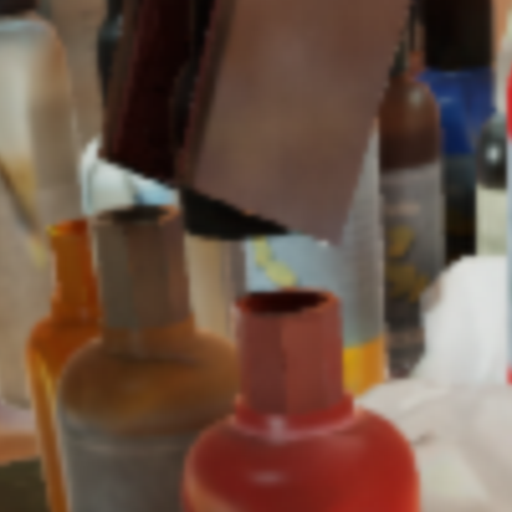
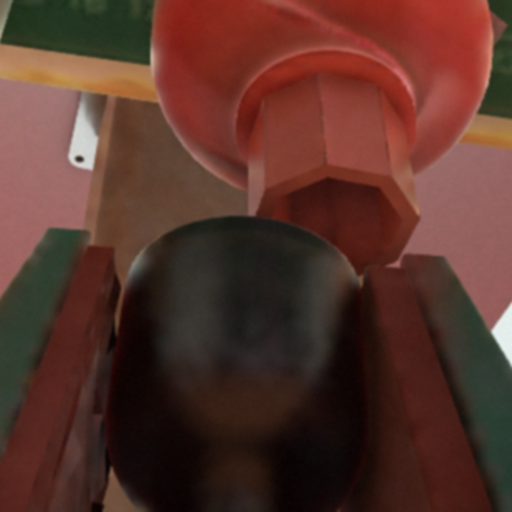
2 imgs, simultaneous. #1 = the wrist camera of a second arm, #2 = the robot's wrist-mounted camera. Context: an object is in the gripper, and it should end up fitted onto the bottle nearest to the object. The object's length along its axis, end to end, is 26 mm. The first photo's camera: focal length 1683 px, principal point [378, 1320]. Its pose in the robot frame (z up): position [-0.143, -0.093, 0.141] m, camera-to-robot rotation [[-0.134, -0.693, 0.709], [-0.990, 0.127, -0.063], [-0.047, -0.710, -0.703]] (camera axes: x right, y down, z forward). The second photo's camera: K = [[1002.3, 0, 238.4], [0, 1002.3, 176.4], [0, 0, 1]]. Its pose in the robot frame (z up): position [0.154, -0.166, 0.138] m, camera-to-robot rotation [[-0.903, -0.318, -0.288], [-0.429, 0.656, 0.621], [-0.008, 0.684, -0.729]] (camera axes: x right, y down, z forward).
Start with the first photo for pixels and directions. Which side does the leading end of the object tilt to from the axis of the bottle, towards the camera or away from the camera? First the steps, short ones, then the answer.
If it were straight, the object would be seen about 79° from end-on
It's seen about 80° from end-on
Its back end leans 80 - 79 = 1° away from the camera, so its leading end points towards the camera
=> towards
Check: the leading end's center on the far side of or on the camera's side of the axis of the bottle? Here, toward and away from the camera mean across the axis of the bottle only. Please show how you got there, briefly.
The first photo: leading end at [252, 225], bottle at [286, 301]
The second photo: leading end at [242, 296], bottle at [333, 226]
Let g be the gap along the axis, d the offset away from the first photo's camera, and s the offset to the right in the first photo
s ≈ -3.9 mm
In the first photo it looks 9.1 mm out along the axis: 0.97 g + 0.23 d = 9.1
In the second photo it looks -7.8 mm across the axis (right is positive): -0.81 d + 0.59 s = -7.8
Solving: g = 7.8 mm, d = 6.8 mm
=> far side
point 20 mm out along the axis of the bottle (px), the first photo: [273, 126]
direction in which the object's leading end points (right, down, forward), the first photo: [0.05, 0.73, 0.68]
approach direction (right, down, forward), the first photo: [0.05, 0.71, 0.70]
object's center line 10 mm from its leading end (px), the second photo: [238, 399]
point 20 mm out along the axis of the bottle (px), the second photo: [350, 426]
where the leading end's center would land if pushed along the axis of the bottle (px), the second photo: [243, 226]
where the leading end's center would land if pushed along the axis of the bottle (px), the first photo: [257, 290]
